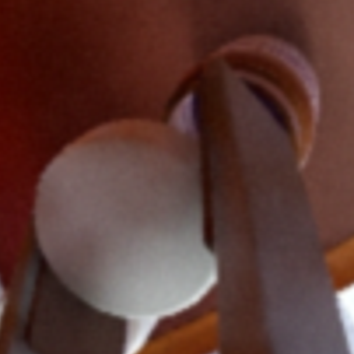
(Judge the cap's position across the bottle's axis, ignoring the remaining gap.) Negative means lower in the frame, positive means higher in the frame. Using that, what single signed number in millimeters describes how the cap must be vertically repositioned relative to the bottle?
+8 mm

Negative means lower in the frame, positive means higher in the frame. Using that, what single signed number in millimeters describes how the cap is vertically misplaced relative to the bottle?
-8 mm

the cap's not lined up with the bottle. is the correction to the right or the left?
to the right

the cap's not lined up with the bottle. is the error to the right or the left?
to the left
